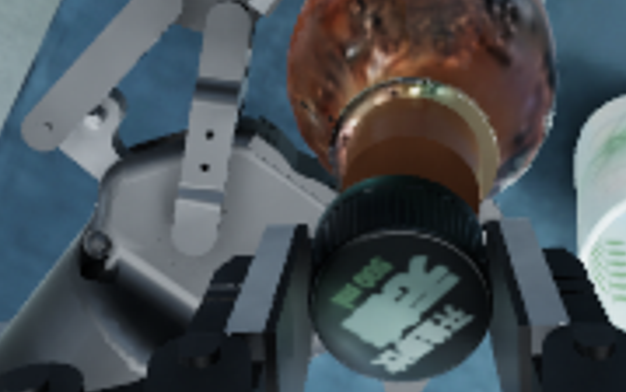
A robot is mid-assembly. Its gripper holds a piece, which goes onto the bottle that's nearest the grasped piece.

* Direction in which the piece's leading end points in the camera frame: [0.01, -0.29, 0.96]
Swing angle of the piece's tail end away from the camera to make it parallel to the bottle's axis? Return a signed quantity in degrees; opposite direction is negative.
2
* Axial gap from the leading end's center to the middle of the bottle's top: 3.0 mm
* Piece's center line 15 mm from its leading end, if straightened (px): (390, 306)
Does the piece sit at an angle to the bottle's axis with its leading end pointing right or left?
Left
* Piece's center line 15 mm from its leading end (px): (398, 304)
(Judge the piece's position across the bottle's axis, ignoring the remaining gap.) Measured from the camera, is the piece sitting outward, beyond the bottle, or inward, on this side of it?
Outward
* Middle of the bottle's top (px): (410, 198)
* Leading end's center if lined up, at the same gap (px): (408, 208)
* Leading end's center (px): (398, 250)
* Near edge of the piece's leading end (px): (408, 173)
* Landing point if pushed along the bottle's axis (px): (399, 240)
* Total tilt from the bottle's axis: 5°
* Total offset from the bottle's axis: 8.9 mm
